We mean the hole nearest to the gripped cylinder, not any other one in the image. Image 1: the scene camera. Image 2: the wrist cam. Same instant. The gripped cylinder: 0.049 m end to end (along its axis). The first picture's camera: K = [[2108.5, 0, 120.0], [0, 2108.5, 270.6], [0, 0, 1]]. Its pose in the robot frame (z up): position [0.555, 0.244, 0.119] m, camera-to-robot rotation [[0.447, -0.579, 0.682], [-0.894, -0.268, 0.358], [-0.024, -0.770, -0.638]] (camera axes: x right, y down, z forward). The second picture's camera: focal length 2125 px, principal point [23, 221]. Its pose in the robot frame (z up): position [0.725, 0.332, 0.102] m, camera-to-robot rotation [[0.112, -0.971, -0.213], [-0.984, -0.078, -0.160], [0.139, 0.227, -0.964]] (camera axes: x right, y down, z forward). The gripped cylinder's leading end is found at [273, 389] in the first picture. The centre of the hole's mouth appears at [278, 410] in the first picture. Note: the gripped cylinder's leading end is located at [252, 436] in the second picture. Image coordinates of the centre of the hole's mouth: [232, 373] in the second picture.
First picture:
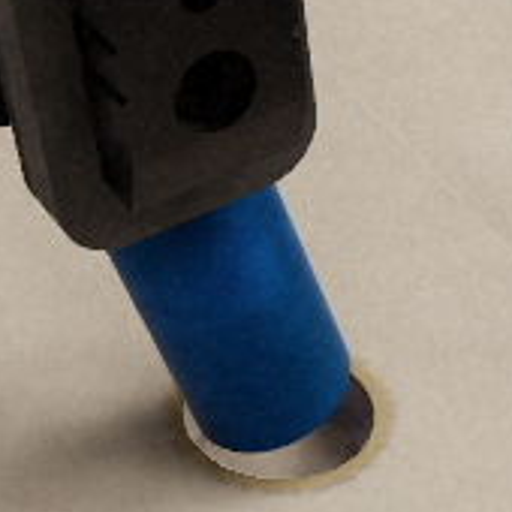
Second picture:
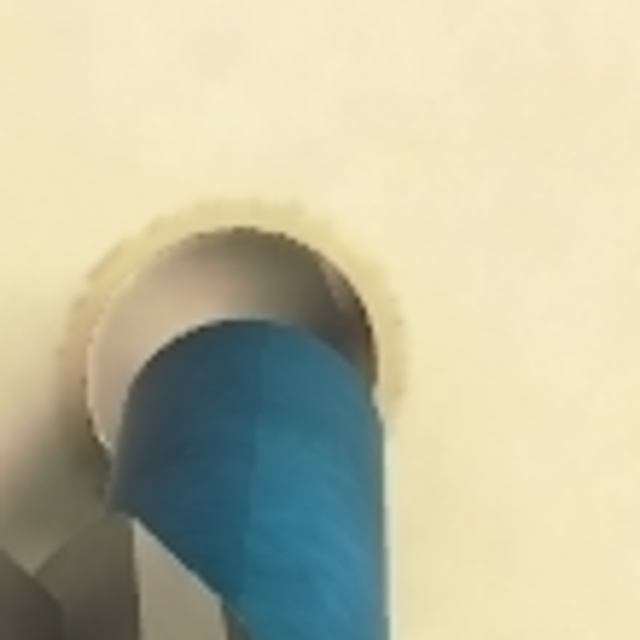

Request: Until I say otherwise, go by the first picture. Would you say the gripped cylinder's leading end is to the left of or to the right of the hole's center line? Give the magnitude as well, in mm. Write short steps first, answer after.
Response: Leading end at [273, 389], hole at [278, 410]
Gap along the axis ≈ 4.9 mm
Pushed straight in, it lands at [272, 427]
Its miss has a component of 5.5 px to the left
Scale that way ≈ 10.66 px/mm
Offset = 5.5 / 10.66 = 0.5 mm
Answer: 0.5 mm left

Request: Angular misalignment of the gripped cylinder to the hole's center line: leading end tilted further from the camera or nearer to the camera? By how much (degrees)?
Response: 6 degrees further

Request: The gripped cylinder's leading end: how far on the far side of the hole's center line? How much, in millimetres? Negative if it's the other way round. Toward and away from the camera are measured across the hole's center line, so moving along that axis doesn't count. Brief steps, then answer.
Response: The first picture: leading end at [273, 389], hole at [278, 410]
The second picture: leading end at [252, 436], hole at [232, 373]
Let g be the gap along the axis, d the offset away from the first picture's camera, and s the offset to the right in the first picture
s ≈ -0.5 mm
In the first picture it looks 2.0 mm out along the axis: 0.73 g + 0.69 d = 2.0
In the second picture it looks 3.6 mm out along the axis: 0.38 g - 0.86 d + 0.35 s = 3.6
Solving: g = 4.9 mm, d = -2.2 mm
Answer: -2.2

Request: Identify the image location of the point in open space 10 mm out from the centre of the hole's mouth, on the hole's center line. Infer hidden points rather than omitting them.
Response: [280, 331]

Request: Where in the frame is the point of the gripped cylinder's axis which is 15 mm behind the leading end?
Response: [221, 280]

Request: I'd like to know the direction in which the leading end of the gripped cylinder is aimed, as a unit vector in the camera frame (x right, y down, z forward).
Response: [0.35, 0.67, 0.66]

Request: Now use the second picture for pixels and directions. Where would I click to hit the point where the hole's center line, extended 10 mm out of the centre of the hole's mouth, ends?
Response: [273, 426]

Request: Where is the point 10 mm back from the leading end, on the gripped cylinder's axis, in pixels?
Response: [243, 527]

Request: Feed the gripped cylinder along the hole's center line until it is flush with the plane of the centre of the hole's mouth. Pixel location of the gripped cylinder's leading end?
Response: [233, 410]
